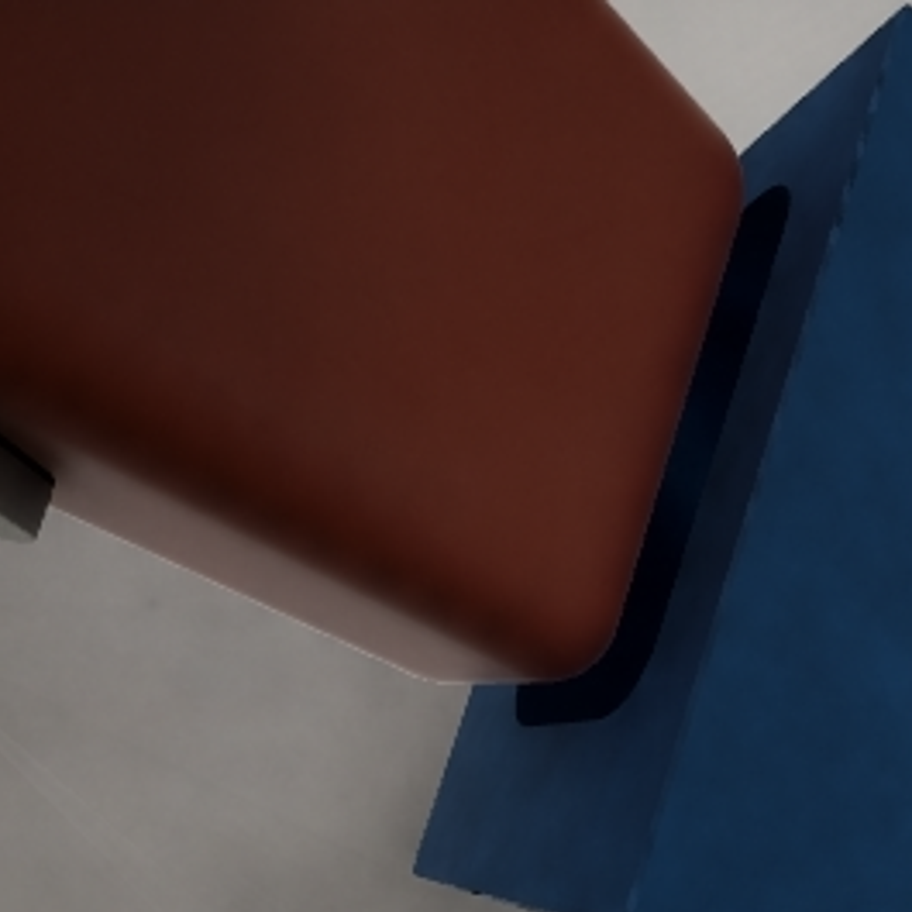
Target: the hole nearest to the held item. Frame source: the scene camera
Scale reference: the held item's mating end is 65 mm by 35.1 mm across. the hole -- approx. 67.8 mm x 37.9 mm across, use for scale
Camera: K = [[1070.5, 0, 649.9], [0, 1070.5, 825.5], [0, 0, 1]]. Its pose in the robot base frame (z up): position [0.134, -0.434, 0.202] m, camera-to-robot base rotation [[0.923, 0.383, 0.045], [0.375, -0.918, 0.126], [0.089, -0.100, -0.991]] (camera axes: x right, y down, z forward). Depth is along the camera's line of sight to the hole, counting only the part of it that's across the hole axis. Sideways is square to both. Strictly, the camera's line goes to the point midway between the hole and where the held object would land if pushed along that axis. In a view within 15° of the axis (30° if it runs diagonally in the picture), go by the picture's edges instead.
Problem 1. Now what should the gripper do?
Tilt the held item's back end 6° toward the bottom of the picture and 12° away from the viewer, pivoting on its leading end. Shift the held item 5.1 mm away from the viewer. Then slide it straight in.

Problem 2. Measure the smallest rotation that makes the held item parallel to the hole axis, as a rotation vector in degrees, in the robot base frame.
[1, -14, 0]

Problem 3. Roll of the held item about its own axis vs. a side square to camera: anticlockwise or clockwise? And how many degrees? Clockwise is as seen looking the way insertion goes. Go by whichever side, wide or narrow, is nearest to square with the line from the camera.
anticlockwise, 30°

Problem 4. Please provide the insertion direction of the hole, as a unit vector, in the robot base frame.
[0.90, 0.08, -0.43]
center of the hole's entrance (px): (640,470)
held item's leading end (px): (605,448)
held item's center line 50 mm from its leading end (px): (196,143)
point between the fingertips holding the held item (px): (144,193)
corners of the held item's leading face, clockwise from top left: (598,267), (758,193), (614,675), (466,679)
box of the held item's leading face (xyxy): [466, 193, 758, 679]
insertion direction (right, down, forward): [0.82, 0.31, 0.47]
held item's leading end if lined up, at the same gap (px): (593,443)
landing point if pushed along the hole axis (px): (653,475)
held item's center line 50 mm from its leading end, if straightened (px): (166,200)
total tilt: 14°
